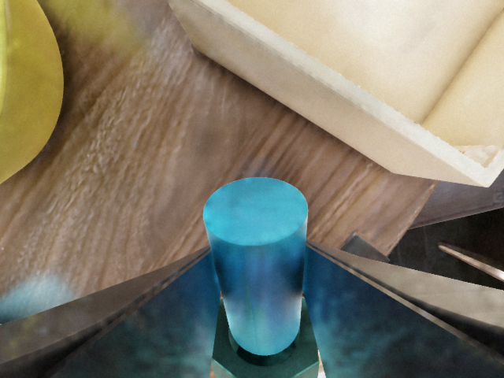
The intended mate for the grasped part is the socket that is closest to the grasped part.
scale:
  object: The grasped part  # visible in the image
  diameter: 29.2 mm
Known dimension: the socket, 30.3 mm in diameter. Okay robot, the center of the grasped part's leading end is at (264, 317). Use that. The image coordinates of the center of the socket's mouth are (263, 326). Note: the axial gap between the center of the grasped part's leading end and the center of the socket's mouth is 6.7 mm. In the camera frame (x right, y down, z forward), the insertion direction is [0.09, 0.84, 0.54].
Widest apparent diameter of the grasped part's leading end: 71 px
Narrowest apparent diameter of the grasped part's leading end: 70 px
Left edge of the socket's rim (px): (228, 330)
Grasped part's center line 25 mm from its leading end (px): (261, 280)
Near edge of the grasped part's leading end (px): (268, 356)
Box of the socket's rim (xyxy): [228, 295, 299, 366]
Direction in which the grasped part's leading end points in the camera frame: [0.07, 0.81, 0.58]
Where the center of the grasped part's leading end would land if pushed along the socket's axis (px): (265, 326)

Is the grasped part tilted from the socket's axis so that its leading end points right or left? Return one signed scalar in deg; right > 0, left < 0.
-1

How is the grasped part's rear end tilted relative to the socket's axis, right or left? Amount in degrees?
Right, 1 deg

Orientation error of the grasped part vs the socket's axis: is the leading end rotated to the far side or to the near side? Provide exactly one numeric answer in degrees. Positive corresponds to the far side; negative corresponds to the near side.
3

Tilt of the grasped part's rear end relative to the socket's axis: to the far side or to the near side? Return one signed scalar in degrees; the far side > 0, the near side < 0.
-3
